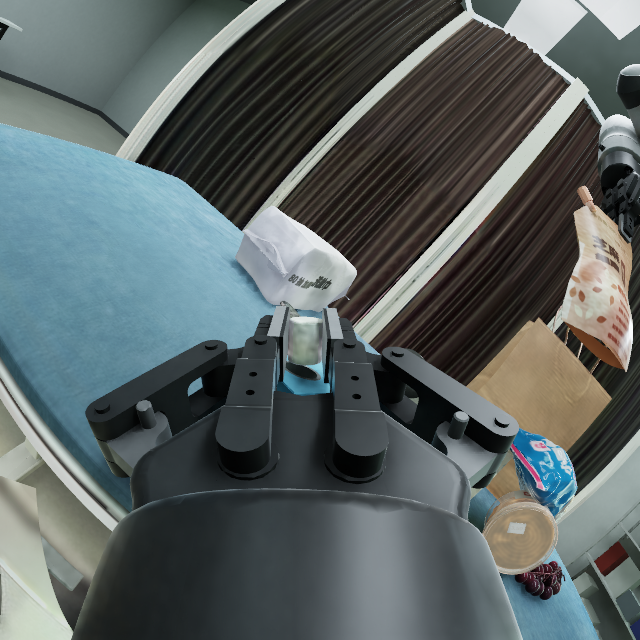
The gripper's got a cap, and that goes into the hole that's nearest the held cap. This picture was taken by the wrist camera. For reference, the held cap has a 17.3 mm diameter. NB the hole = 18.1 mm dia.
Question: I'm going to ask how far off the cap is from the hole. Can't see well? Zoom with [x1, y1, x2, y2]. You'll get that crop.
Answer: [250, 310, 350, 410]
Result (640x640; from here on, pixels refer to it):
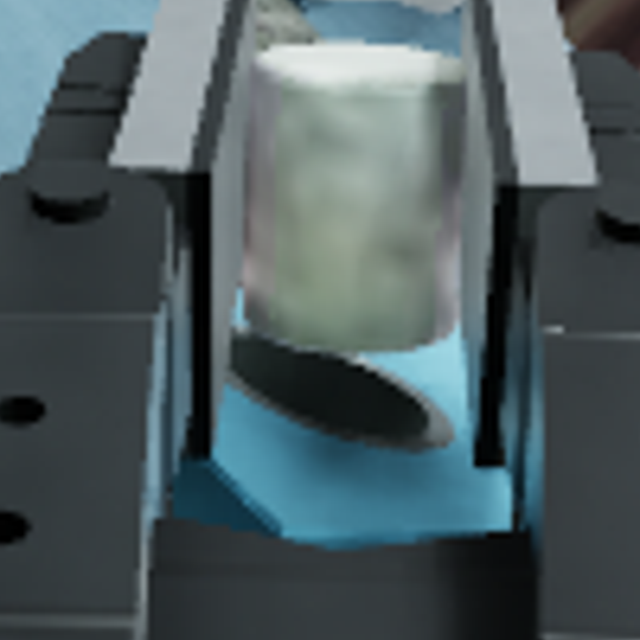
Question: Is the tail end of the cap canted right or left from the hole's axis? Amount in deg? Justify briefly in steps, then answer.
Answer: Leading end at (350, 326)
20 mm back along its center line: (360, 79)
If it were straight, that would be at (440, 95)
The difference has a component of 80.2 px left
At about 12.88 px/mm, that's 80.2 / 12.88 = 6.2 mm
Its tail end leans asin(6.2 / 20) = 18° that way, so its leading end points right
=> 18° left
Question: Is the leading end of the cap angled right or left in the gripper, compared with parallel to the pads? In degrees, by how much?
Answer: 0°
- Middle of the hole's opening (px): (325, 385)
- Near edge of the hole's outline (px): (311, 419)
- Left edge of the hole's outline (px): (219, 343)
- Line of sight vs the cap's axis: 73°
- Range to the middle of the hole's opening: 16.6 cm
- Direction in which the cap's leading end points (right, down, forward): [-0.05, 0.99, 0.16]
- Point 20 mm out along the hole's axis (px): (414, 158)
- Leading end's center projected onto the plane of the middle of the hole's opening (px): (326, 387)
